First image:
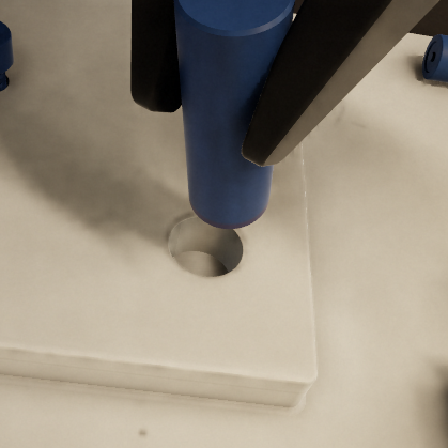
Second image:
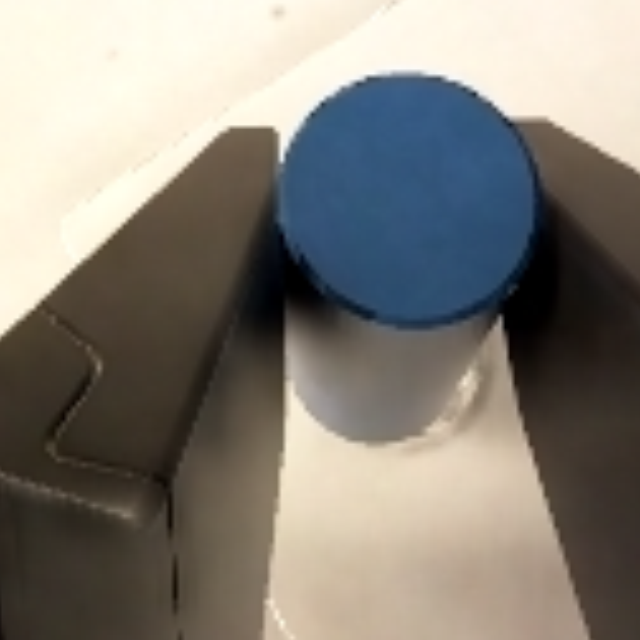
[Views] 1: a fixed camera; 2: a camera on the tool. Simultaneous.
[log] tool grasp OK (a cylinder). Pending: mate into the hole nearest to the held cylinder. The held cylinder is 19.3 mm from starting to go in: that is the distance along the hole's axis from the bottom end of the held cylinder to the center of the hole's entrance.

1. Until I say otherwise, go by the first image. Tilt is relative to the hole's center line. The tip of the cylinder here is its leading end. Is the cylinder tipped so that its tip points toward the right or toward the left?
Its tip points toward the right.

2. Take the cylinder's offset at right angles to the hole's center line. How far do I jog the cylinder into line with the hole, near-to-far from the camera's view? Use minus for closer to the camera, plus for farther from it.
+1.5 mm

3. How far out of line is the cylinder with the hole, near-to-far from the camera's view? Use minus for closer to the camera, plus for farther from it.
-1.5 mm

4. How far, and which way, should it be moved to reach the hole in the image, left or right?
1.9 mm left

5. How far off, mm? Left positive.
-1.9 mm

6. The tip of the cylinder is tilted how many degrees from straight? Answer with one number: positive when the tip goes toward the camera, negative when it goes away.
-11°

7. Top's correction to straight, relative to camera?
11° away from the camera.
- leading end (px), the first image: (229, 195)
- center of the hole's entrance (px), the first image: (205, 245)
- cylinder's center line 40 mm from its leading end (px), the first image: (232, 42)
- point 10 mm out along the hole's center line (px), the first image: (213, 217)
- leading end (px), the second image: (373, 352)
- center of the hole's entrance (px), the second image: (398, 352)
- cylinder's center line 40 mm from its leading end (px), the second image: (401, 233)
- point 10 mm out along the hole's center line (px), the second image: (398, 355)
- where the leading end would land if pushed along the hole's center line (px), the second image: (376, 345)
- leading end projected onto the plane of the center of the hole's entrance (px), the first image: (212, 252)
